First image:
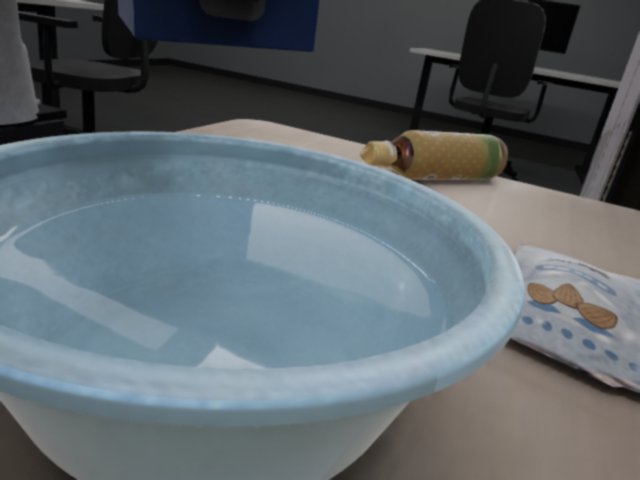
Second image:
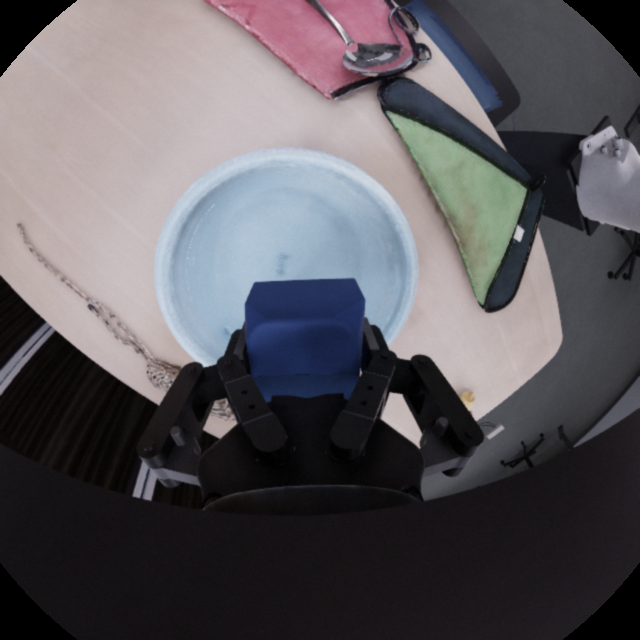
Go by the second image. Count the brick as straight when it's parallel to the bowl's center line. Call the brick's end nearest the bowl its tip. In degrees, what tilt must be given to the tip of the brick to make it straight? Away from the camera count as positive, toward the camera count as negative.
-3°

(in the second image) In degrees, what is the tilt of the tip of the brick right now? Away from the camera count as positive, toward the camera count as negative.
+3°

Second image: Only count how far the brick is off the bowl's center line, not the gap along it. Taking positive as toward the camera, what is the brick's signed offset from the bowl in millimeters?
+10.7 mm

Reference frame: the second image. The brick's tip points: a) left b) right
b

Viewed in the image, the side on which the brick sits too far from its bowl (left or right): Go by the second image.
Right
